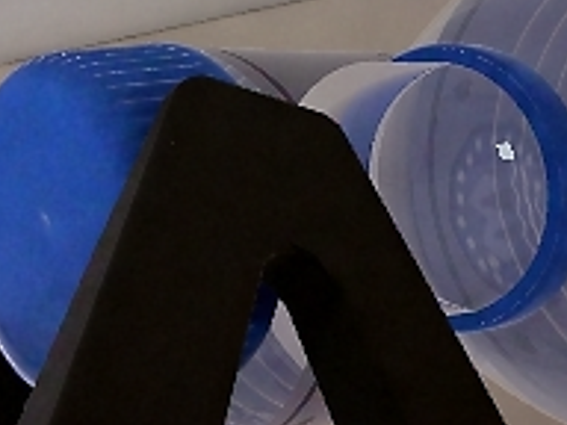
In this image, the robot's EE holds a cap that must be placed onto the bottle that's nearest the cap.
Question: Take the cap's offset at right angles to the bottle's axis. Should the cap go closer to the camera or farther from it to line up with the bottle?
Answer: Closer
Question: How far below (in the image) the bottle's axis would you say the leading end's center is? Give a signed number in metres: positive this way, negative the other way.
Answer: +0.001
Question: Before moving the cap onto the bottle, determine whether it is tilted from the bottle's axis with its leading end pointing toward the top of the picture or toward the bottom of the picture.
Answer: up
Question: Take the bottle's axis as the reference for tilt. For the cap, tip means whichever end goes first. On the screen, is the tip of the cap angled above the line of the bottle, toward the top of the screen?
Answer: Yes
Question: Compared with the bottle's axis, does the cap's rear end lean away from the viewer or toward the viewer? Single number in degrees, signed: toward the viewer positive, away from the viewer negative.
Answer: -8
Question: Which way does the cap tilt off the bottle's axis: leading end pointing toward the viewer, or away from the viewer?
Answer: toward
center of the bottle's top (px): [372, 192]
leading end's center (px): [174, 214]
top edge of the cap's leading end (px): [156, 44]
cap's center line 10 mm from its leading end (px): [75, 226]
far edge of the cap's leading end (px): [83, 220]
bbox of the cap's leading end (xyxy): [82, 42, 287, 389]
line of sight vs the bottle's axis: 38°
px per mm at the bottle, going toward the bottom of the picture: 10.3
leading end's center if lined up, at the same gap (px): [187, 206]
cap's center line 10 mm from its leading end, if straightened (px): [85, 221]
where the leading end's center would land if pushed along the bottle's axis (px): [359, 199]
